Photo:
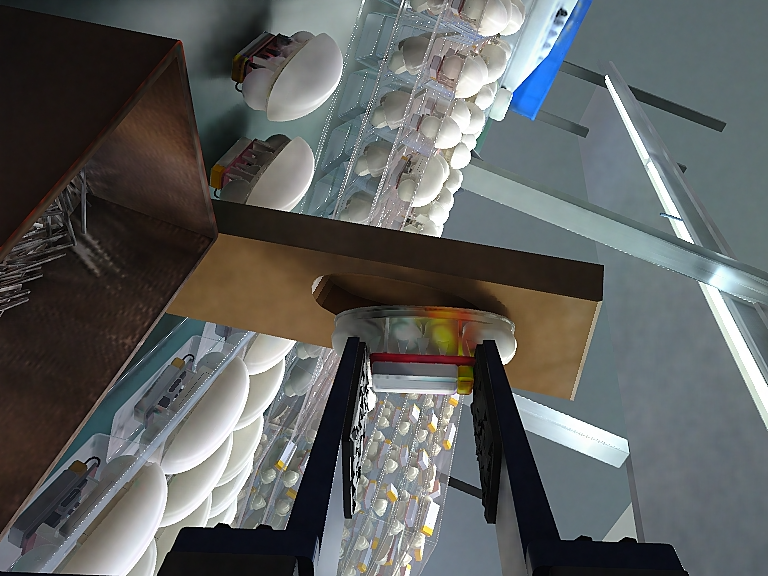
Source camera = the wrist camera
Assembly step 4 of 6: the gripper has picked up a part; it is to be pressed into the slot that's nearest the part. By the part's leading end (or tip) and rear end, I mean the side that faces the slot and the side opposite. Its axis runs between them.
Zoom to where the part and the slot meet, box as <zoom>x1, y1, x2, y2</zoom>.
<zoom>250, 50, 680, 480</zoom>
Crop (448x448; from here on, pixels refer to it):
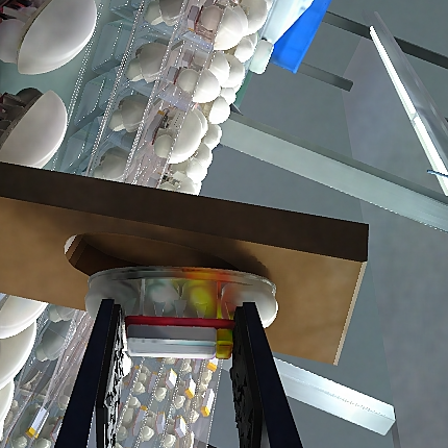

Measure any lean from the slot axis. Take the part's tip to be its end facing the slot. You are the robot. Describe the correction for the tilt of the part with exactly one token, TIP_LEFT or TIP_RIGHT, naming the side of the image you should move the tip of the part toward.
TIP_RIGHT

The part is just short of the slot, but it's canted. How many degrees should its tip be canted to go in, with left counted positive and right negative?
-15°
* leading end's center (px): [180, 286]
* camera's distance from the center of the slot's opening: 22.3 cm

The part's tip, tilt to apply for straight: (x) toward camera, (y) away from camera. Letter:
y
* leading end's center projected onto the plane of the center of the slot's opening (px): [187, 269]
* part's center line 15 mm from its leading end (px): [179, 326]
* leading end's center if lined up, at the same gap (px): [144, 284]

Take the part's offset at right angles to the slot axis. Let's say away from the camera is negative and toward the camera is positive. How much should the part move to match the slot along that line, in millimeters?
-5 mm

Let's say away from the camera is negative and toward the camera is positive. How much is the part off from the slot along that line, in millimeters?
+5 mm
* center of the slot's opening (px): [151, 267]
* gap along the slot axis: 9 mm
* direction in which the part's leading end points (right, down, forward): [0.07, -0.78, 0.62]
